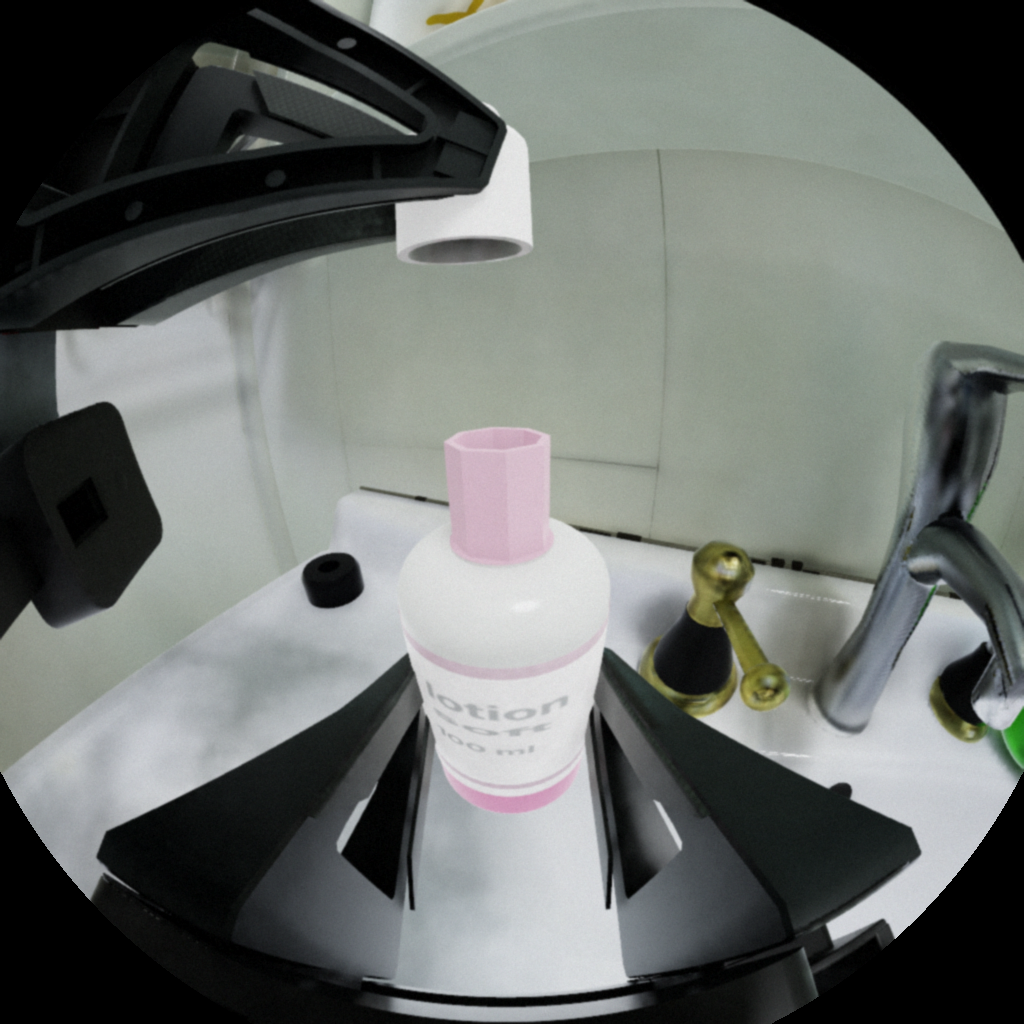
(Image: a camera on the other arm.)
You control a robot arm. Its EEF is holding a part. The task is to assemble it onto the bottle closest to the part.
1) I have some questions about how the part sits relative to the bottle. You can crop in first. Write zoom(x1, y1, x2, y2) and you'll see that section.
zoom(310, 120, 670, 480)
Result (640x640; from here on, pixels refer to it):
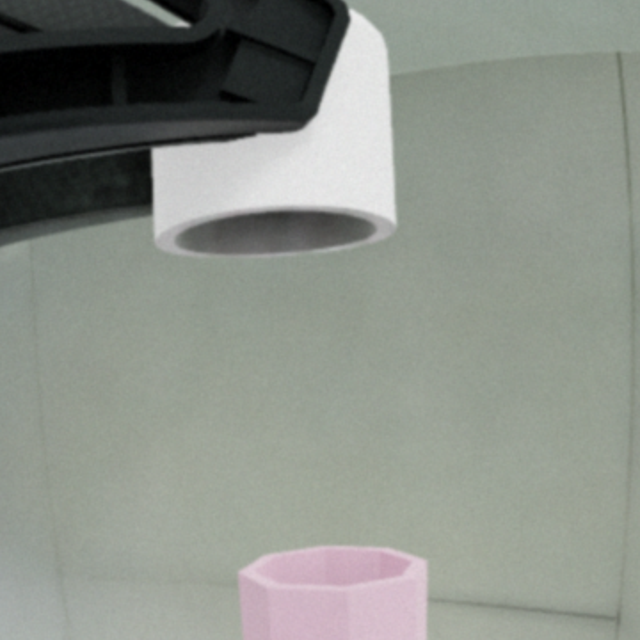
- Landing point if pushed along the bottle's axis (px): (289, 555)

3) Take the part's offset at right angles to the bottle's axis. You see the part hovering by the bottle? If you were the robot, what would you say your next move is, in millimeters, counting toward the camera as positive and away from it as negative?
+5.3 mm

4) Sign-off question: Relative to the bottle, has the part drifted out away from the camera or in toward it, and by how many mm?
Out away from the camera, 5.3 mm

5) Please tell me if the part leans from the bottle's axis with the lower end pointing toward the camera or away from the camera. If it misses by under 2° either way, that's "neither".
neither
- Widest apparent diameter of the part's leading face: 241 px
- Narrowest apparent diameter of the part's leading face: 50 px
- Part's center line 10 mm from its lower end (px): (272, 145)
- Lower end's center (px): (275, 235)
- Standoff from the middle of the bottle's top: 33.5 mm
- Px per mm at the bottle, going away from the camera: 2.4
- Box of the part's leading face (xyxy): [154, 205, 395, 257]
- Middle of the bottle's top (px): (332, 565)
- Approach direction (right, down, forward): [0.03, 0.91, 0.41]
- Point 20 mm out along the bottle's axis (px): (324, 358)

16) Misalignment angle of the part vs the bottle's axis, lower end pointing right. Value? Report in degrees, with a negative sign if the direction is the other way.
+0.6

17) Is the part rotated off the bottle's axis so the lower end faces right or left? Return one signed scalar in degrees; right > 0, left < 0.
+0.6
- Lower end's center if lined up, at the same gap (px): (320, 220)
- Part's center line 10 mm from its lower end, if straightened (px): (273, 146)
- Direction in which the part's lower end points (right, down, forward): [0.04, 0.90, 0.43]
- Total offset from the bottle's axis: 6.8 mm
